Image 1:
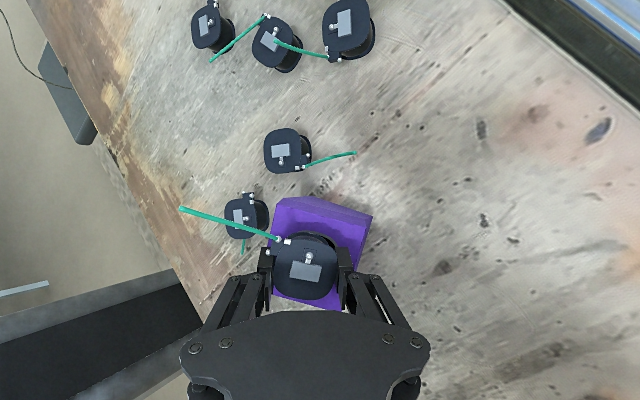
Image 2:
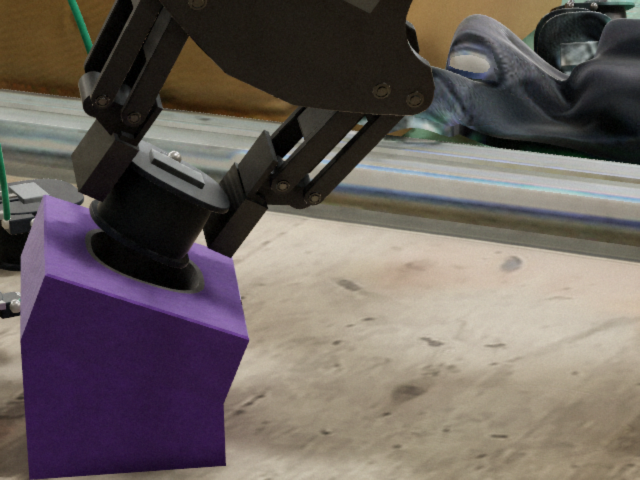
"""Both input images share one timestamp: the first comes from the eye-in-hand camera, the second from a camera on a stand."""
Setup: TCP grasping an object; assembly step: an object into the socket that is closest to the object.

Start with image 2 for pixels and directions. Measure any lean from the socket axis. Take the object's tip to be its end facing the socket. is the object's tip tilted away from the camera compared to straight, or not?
no

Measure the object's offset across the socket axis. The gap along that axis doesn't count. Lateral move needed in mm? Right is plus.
4.4 mm

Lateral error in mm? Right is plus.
-4.4 mm

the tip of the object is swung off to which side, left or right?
left

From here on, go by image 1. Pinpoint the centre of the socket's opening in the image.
(311,257)

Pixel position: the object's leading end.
(304,256)

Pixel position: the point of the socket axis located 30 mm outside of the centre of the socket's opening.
(304,278)

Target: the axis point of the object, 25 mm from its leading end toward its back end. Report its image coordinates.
(305,273)

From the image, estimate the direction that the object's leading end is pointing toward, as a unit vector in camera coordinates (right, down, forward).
[-0.08, -0.19, 0.98]

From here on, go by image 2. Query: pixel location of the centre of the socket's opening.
(144,260)

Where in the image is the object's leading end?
(137,236)

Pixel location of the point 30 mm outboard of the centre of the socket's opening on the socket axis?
(181,165)

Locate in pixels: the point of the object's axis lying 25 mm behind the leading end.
(181,161)

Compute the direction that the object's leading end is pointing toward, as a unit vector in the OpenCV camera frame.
[-0.50, 0.84, 0.22]

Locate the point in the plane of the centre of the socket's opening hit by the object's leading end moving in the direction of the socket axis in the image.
(130,253)

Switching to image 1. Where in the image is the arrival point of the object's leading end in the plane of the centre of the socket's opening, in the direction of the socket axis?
(305,252)

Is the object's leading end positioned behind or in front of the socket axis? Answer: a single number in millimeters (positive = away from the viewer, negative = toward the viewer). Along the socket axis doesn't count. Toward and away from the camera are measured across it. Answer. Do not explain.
-1.8

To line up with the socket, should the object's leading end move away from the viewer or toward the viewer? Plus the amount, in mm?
1.8 mm away

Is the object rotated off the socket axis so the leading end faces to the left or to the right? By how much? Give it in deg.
9 degrees left

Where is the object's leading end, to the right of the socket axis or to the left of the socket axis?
left

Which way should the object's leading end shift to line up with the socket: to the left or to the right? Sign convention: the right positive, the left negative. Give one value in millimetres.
4.2
